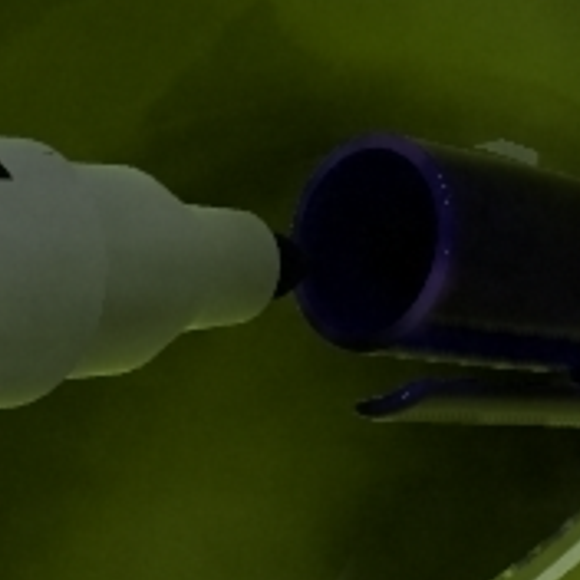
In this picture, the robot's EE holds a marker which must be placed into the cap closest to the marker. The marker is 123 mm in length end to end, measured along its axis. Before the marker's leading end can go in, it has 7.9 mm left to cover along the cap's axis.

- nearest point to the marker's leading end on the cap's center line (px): [288, 227]
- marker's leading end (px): [304, 265]
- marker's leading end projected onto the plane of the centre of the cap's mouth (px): [382, 276]
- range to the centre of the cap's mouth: 16.8 cm
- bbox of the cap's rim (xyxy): [297, 147, 437, 335]
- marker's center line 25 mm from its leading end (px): [47, 270]
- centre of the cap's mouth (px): [366, 240]

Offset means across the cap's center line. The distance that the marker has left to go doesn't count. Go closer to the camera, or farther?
Farther.

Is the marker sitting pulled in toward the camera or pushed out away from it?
Pulled in toward the camera, 2 mm.

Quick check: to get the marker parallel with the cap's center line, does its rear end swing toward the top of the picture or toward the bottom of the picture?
up
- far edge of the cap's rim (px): [299, 230]

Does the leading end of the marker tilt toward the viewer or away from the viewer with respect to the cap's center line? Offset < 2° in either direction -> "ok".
away

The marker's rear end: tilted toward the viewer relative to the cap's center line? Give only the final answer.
yes
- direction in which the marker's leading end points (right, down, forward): [0.48, 0.16, 0.86]
